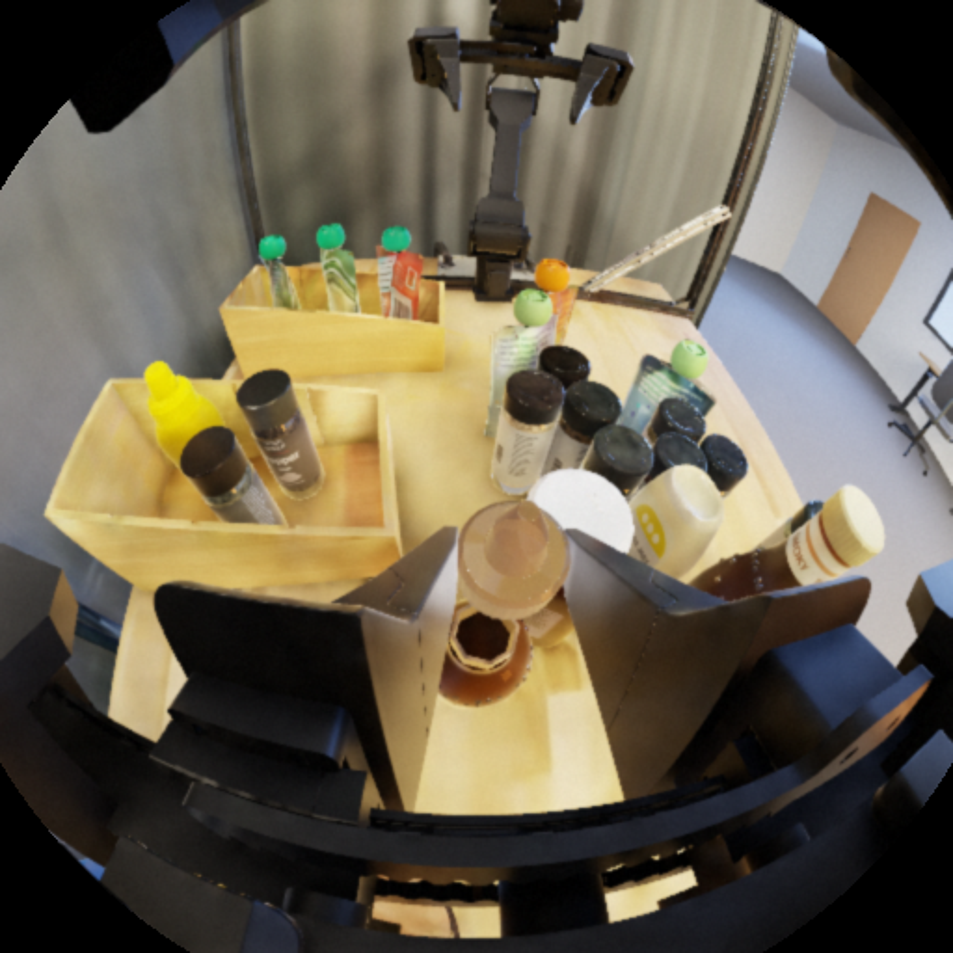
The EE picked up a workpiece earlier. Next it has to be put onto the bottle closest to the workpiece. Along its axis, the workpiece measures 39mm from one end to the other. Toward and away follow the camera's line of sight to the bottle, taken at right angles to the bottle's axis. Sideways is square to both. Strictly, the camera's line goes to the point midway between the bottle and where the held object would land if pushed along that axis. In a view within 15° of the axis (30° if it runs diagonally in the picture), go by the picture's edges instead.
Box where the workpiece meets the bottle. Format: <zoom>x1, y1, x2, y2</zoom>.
<zoom>340, 460, 620, 740</zoom>
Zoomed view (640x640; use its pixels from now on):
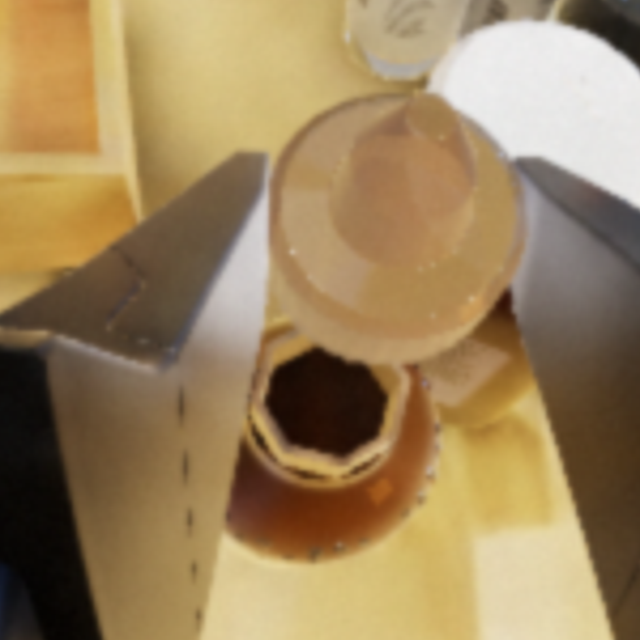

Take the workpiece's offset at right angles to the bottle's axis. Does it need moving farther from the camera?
No.

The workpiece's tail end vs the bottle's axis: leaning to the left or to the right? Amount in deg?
1° left

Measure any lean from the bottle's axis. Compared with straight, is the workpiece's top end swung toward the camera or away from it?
The top end is swung toward the camera.

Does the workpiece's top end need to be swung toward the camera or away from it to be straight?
The top end needs to be swung away from the camera.

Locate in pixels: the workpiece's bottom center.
[383, 251]

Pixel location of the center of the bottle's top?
[332, 390]

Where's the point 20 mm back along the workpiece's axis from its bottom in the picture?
[404, 194]

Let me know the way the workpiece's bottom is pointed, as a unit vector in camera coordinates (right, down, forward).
[-0.03, 0.53, 0.85]

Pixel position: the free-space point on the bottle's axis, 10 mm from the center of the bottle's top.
[338, 374]

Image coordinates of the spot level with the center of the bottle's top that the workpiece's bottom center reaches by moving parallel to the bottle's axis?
[355, 322]
